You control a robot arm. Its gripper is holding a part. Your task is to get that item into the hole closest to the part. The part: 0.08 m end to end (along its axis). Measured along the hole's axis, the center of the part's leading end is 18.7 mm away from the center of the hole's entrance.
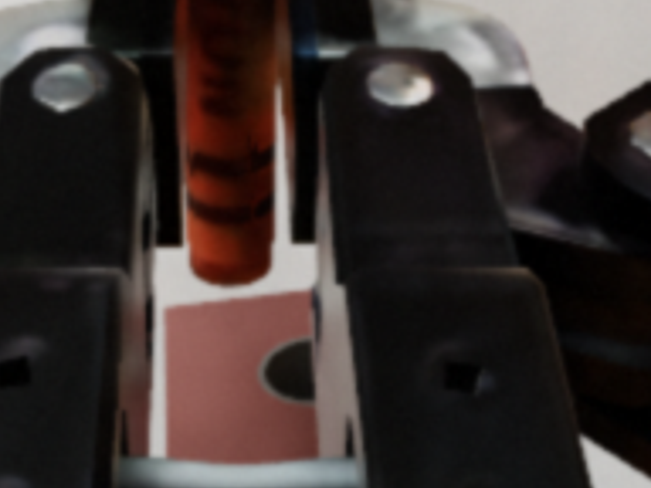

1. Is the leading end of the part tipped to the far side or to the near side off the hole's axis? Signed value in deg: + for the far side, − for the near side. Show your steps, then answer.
If it were straight, the part would be seen about 50° from end-on
It's seen about 50° from end-on
Its rear end leans 50 - 50 = 0°
Answer: 0

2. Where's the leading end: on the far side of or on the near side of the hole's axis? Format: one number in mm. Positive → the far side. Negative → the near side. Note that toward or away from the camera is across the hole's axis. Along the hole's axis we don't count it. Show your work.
Leading end at (230, 267), hole at (315, 369)
Gap along the axis ≈ 18.7 mm
Pushed straight in, it lands at (249, 388)
Its miss has a component of 10.3 px to the near side
Scale that way ≈ 6.05 px/mm
Offset = 10.3 / 6.05 = 1.7 mm
Answer: -1.7

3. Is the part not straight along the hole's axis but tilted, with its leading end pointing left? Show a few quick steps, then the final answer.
Leading end at (230, 267)
30 mm back along its center line: (229, 45)
If it were straight, that would be at (196, 46)
The difference has a component of 33.7 px right
At about 9.44 px/mm, that's 33.7 / 9.44 = 3.6 mm
Its rear end leans asin(3.6 / 30) = 7° that way, so its leading end points left
Answer: Yes

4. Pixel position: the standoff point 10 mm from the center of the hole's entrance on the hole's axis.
(307, 306)

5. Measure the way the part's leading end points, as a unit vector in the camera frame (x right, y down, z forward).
[0.02, 0.89, 0.45]

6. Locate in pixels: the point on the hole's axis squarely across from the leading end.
(299, 247)

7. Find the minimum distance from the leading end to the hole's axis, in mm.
8.4 mm
